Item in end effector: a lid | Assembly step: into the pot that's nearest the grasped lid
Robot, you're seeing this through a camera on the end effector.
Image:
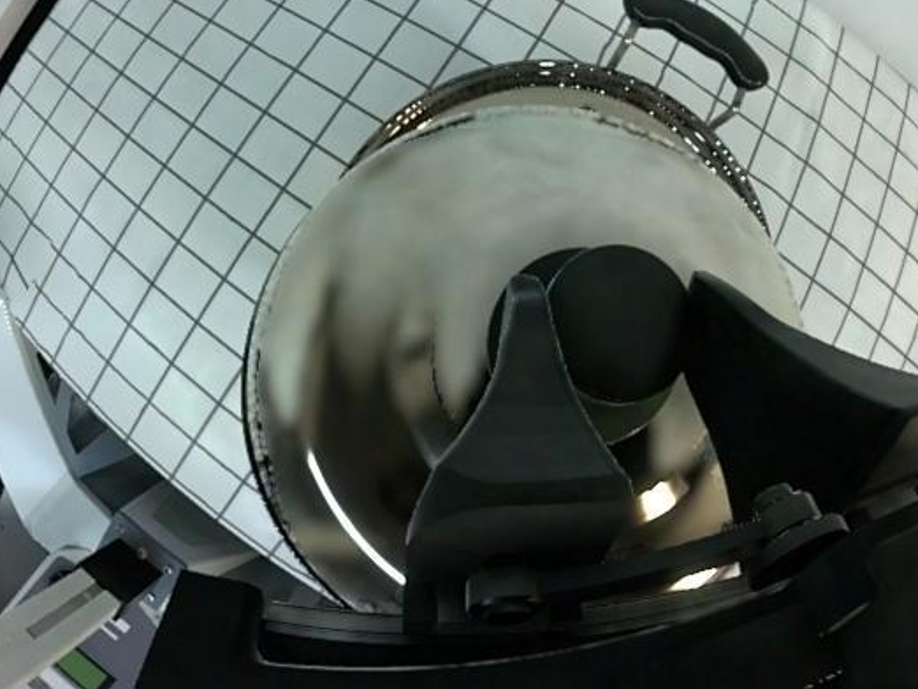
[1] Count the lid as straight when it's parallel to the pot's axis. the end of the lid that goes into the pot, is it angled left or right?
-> left
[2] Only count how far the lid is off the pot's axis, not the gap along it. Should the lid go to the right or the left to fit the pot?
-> It should go to the right.
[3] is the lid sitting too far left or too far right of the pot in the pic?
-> too far left
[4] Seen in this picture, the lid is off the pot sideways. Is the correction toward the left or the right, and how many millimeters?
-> Toward the right, 14 mm
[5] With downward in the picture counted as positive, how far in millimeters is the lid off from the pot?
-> +24 mm
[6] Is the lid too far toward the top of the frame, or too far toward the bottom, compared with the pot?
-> Too far toward the bottom
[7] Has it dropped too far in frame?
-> Yes
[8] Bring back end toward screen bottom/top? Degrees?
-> Toward screen bottom, 16°
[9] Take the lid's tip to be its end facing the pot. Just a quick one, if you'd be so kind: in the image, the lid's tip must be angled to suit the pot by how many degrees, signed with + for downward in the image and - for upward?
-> -16°
